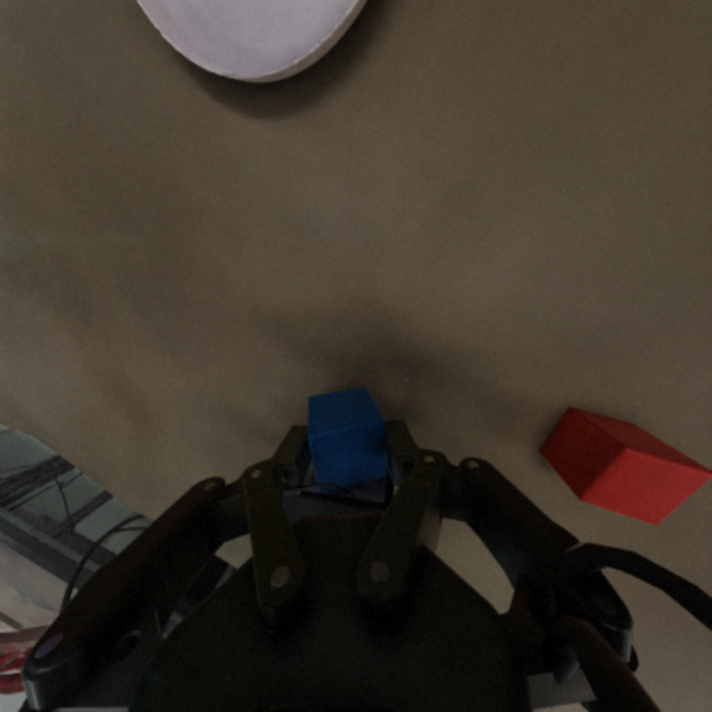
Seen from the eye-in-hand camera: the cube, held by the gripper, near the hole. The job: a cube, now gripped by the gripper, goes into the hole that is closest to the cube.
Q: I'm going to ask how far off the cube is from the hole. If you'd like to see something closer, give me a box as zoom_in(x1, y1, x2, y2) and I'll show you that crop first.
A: zoom_in(260, 390, 410, 540)
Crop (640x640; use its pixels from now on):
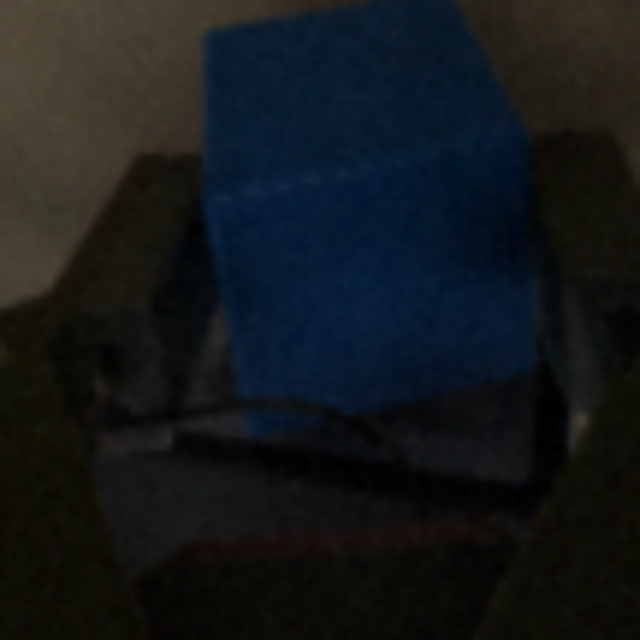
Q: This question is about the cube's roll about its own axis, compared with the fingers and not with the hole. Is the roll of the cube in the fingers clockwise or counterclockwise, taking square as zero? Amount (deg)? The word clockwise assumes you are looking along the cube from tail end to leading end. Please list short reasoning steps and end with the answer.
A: Across its leading end, its midline runs from [242, 326] to [496, 269]
Square in the fingers, that would run from [243, 306] to [501, 287]
So it's rolled about 10° counterclockwise
=> counterclockwise, 10°
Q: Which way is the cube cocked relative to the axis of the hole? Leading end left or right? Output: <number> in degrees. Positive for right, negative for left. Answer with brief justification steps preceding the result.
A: Leading end at [372, 296]
30 mm back along its center line: [358, 166]
If it were straight, that would be at [362, 162]
The difference has a component of 4.5 px left
At about 5.64 px/mm, that's 4.5 / 5.64 = 0.8 mm
Its tail end leans asin(0.8 / 30) = 2° that way, so its leading end points right
=> +2
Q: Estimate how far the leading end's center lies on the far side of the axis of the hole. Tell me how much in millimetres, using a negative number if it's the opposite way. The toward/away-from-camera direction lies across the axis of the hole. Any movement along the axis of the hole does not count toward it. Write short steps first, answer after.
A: Leading end at [372, 296], hole at [376, 302]
Gap along the axis ≈ 3.4 mm
Pushed straight in, it lands at [373, 311]
Its miss has a component of 8.3 px toward the camera
Scale that way ≈ 4.1 px/mm
Offset = 8.3 / 4.1 = 2.0 mm
=> -2.0
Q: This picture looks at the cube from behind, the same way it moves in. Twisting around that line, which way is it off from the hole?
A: Counterclockwise.
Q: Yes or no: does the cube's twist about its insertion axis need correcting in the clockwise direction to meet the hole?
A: Yes
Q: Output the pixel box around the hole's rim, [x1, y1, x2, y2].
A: [199, 202, 519, 442]
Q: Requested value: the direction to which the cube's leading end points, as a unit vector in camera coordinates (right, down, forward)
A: [0.07, 0.94, 0.34]
